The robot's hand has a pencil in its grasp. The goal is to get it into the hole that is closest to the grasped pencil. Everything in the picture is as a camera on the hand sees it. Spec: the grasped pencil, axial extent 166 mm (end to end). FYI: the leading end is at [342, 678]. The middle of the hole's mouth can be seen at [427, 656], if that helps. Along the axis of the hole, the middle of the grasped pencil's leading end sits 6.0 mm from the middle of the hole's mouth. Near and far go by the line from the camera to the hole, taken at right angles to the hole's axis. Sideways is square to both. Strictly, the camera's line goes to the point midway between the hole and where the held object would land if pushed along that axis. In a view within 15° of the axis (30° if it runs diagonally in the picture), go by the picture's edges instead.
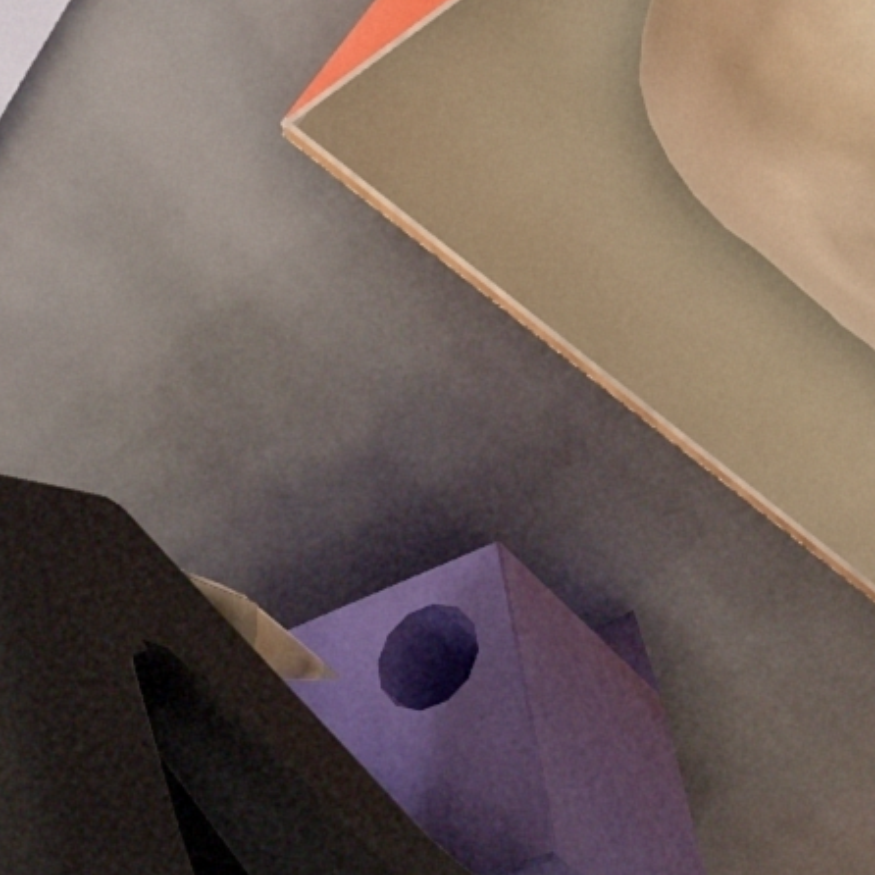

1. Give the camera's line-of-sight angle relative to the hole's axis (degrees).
40
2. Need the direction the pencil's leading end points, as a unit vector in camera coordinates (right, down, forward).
[0.65, 0.30, 0.69]
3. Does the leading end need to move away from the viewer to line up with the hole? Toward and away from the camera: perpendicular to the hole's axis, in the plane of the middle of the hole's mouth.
no
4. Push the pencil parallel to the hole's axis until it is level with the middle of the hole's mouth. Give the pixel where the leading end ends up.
[379, 704]
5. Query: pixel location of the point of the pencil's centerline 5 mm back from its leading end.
[307, 666]
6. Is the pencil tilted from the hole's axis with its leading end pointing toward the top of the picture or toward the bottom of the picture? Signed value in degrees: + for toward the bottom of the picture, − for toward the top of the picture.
-10
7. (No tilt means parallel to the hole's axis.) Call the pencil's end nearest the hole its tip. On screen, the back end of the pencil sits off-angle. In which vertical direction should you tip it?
Up
